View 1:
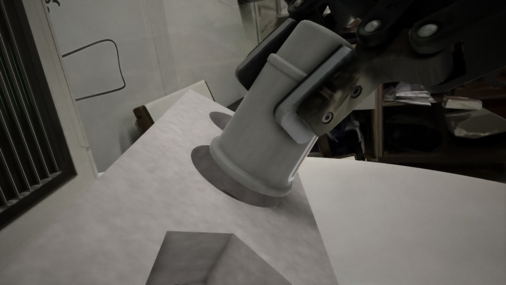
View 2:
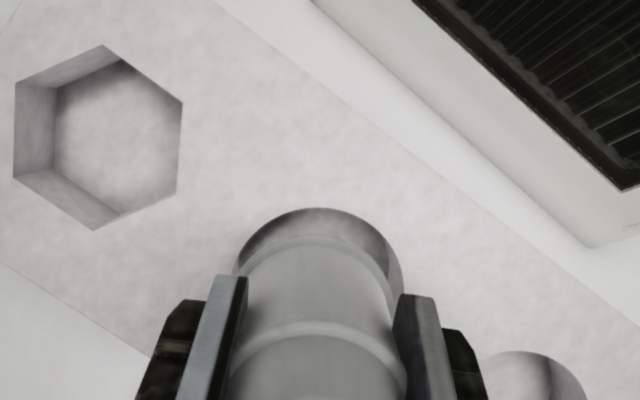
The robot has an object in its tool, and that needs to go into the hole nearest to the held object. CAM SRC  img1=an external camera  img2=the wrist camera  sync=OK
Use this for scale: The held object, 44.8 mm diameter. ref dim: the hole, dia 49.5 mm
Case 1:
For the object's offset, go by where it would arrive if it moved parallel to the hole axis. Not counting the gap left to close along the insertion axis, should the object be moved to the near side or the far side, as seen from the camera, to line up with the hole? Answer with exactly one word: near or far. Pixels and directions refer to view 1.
near

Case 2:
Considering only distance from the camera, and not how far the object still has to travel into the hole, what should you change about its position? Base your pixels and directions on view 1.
Move it closer to the camera

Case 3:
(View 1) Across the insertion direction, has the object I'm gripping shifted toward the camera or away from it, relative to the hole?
It has shifted away from the camera.

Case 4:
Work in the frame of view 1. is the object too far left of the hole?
no

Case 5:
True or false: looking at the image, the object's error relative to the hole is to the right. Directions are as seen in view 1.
True

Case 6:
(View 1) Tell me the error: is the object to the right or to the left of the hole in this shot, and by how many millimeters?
To the right, 3.6 millimeters
